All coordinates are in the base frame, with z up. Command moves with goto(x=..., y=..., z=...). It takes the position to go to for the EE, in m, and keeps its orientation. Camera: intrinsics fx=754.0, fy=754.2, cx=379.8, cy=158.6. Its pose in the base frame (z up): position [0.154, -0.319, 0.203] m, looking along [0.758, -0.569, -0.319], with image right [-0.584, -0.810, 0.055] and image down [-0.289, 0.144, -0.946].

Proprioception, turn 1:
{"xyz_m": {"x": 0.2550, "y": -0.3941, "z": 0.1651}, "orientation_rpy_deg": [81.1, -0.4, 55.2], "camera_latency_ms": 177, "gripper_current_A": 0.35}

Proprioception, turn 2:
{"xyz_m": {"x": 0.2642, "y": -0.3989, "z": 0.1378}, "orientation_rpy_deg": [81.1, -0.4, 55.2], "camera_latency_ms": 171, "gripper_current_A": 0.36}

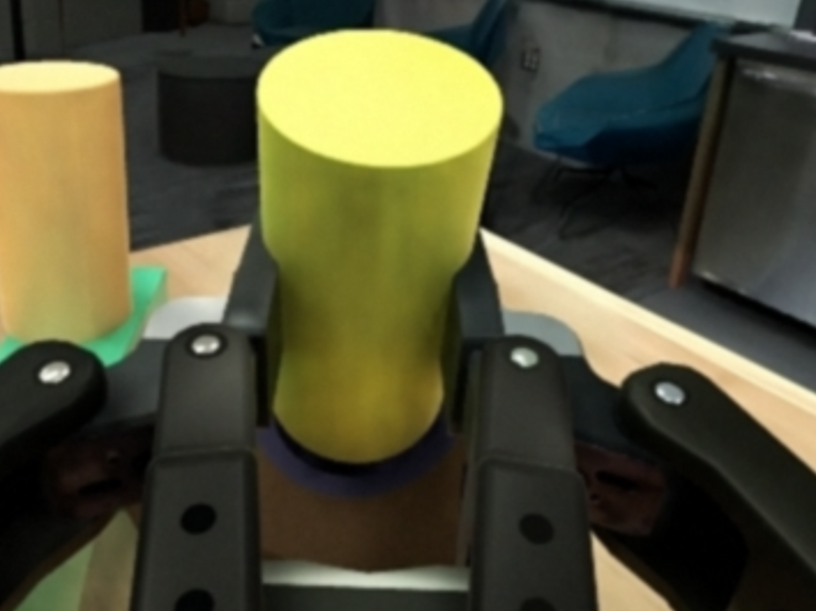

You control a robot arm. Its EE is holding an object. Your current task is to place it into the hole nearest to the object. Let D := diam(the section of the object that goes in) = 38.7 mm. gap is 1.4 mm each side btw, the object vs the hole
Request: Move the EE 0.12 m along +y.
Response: goto(x=0.2642, y=-0.2789, z=0.1378)

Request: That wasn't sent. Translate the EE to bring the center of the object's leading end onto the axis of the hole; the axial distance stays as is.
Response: goto(x=0.2663, y=-0.4001, z=0.1387)

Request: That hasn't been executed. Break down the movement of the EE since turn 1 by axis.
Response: {"x": 0.0092, "y": -0.0048, "z": -0.0273}
